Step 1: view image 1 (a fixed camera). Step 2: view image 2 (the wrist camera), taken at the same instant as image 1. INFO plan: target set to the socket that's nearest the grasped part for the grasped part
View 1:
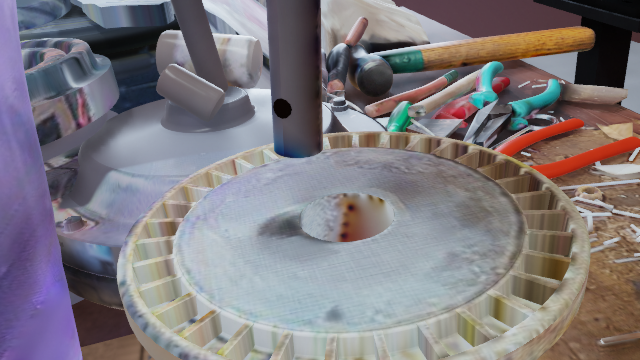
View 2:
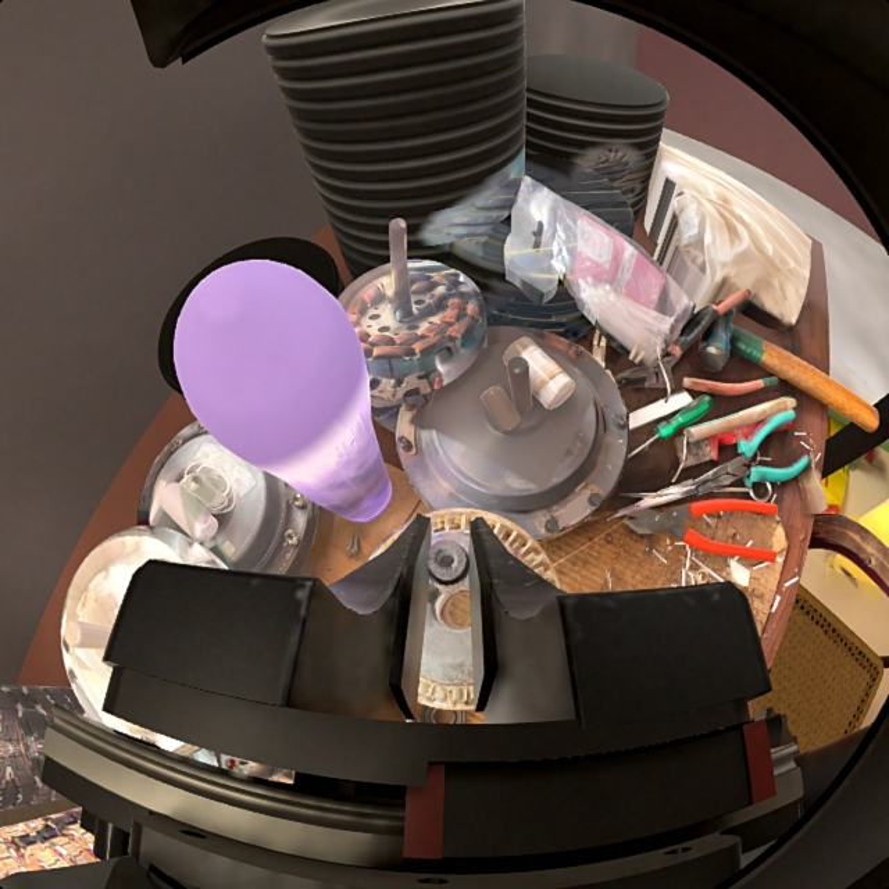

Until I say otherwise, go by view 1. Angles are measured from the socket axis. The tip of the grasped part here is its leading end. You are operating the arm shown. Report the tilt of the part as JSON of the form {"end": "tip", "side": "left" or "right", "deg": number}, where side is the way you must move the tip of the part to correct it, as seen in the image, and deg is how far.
{"end": "tip", "side": "right", "deg": 4}
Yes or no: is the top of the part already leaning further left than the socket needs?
no
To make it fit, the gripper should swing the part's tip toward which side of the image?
Right
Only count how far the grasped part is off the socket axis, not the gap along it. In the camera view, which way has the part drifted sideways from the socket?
To the left
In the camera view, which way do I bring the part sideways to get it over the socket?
To the right
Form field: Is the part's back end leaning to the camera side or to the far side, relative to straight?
The back end leans 2° to the far side.
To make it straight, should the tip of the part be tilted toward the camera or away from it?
The tip should be tilted 2° away from the camera.
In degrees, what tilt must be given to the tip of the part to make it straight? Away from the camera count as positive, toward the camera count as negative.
+2°
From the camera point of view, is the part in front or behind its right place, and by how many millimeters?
Behind, 9 mm
